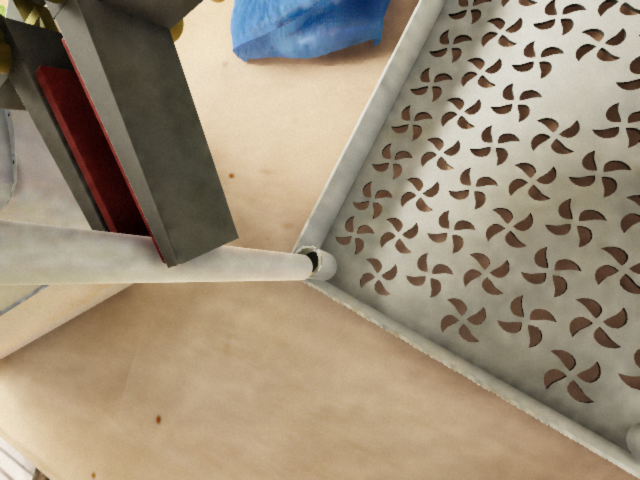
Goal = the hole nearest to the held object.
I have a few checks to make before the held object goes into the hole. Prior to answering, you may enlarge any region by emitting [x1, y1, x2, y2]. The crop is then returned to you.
[250, 220, 350, 320]
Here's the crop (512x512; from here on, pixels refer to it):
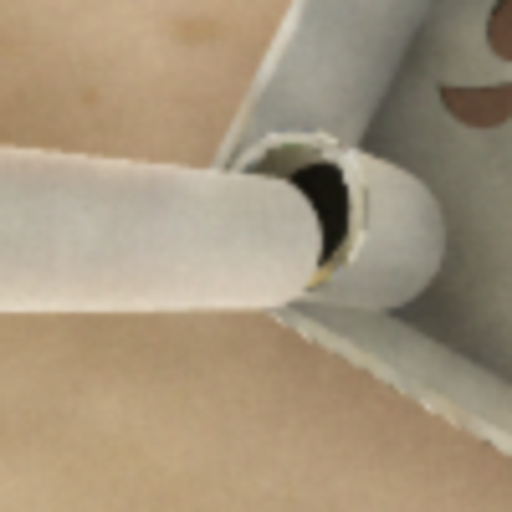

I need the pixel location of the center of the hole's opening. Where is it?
[289, 210]

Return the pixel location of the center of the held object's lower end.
[267, 242]

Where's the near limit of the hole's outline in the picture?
[346, 227]

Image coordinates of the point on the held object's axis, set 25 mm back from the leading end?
[97, 234]

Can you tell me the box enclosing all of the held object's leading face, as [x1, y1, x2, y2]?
[213, 178, 322, 307]

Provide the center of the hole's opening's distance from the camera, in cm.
14.9 cm

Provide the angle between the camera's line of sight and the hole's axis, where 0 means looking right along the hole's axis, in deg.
24°

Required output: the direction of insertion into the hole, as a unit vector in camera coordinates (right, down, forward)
[0.35, 0.19, 0.92]

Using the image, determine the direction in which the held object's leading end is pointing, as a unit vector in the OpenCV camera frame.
[0.49, 0.11, 0.86]

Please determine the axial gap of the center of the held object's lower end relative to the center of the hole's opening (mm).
3.2 mm

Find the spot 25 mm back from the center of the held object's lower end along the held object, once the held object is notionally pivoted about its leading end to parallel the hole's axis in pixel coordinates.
[138, 208]

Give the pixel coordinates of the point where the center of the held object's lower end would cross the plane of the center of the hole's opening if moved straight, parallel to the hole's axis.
[280, 246]

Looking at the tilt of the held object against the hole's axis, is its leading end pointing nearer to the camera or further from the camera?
Nearer

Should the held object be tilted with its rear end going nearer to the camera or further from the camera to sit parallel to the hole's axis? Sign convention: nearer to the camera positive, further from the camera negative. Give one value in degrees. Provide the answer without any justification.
7

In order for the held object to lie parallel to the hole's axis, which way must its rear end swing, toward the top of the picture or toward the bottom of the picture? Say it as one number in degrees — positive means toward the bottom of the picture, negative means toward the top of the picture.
-7

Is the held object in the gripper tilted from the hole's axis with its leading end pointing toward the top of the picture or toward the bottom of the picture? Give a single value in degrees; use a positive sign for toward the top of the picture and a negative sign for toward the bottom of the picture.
7

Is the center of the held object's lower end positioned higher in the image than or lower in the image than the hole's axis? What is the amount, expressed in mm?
Lower, 3.5 mm

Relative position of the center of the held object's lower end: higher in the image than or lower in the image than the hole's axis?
Lower

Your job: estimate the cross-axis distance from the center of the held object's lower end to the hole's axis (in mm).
3.5 mm
